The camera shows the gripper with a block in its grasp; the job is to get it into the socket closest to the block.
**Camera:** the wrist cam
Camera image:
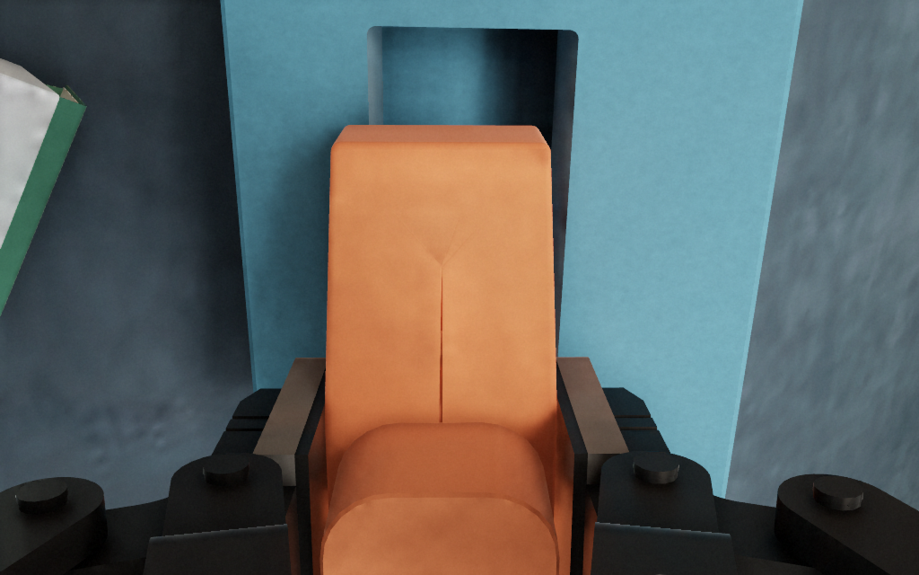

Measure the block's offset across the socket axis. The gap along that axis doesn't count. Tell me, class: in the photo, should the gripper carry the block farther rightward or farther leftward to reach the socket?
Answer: It should carry it farther rightward.
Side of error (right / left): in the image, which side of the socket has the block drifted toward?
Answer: Left
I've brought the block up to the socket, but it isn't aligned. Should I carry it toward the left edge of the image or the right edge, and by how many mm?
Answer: The right edge, 4.4 mm
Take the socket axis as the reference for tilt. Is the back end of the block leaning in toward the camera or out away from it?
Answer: toward
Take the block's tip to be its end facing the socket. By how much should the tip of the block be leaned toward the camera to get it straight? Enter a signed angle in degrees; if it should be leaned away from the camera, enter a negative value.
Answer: 8°
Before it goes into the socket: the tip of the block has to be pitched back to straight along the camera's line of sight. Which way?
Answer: Toward the lens
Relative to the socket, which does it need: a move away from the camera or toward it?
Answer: toward
